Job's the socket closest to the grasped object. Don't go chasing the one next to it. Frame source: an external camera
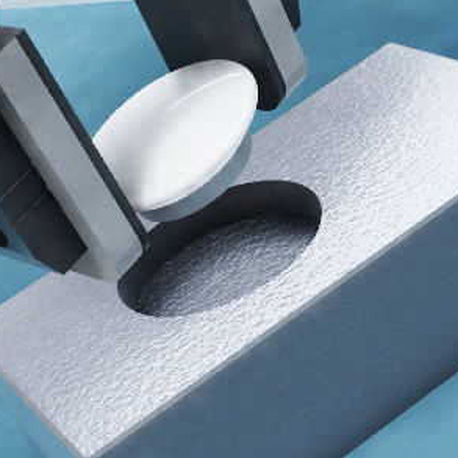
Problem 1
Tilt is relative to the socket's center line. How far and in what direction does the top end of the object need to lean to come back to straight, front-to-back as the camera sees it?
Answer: 5° away from the camera
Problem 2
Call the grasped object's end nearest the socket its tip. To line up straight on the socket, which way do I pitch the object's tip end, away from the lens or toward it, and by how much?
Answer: Toward the lens, 5°
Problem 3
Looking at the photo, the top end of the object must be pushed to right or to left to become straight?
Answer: right
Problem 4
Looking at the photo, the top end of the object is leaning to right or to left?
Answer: left
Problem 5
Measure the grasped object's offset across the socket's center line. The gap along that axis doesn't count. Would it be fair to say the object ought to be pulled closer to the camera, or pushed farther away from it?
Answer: pushed
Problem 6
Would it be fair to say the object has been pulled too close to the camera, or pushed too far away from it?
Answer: pulled
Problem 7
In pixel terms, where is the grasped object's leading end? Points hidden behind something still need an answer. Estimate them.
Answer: [192, 171]
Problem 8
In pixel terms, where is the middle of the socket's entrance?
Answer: [217, 245]
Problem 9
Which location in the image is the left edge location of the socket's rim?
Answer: [118, 293]
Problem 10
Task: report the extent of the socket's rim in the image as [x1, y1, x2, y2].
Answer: [117, 180, 322, 316]
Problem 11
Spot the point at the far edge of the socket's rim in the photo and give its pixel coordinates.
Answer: [195, 200]
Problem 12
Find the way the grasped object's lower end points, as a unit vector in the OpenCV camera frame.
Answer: [0.54, 0.64, 0.55]
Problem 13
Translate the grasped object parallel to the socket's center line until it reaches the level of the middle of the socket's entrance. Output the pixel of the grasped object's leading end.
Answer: [234, 257]
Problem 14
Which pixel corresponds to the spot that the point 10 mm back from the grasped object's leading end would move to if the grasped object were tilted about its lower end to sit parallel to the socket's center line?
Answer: [163, 111]
